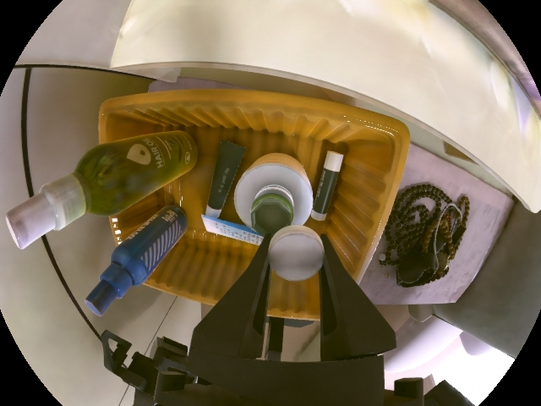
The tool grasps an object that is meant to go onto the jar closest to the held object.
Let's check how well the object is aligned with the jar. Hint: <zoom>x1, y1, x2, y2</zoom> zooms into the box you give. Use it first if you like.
<zoom>230, 160, 380, 310</zoom>
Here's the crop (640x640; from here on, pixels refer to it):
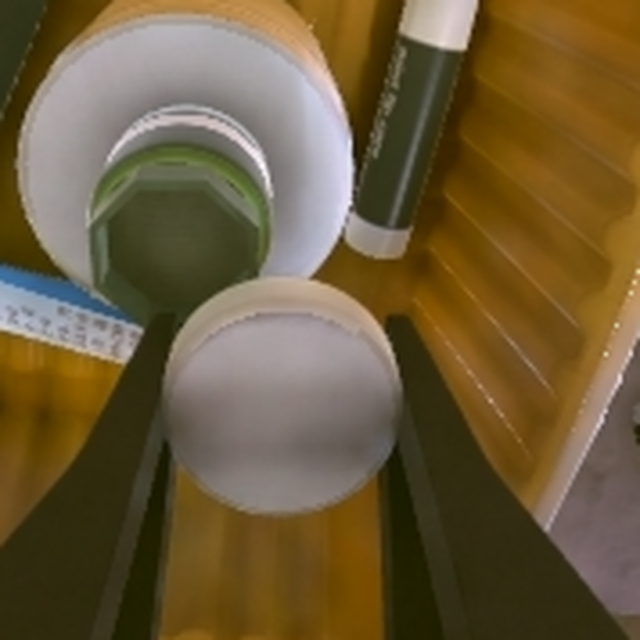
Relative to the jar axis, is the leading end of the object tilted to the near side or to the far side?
far side
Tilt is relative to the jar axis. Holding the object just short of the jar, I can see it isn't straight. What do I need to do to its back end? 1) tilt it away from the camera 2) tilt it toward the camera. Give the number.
1
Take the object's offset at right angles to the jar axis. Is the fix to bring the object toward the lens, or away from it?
Toward the lens, 10.9 mm.
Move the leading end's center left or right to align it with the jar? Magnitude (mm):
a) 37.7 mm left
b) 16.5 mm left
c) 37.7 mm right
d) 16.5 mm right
b
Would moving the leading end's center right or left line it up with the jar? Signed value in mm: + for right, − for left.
-16.5
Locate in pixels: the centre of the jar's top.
(173, 260)
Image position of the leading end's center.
(280, 385)
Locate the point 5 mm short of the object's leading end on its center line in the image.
(281, 401)
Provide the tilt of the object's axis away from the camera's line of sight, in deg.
24°
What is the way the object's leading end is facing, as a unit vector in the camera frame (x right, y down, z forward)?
[0.10, -0.19, 0.98]
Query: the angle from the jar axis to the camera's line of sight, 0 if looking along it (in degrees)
27°
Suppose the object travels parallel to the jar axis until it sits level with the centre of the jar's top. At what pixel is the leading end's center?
(279, 331)
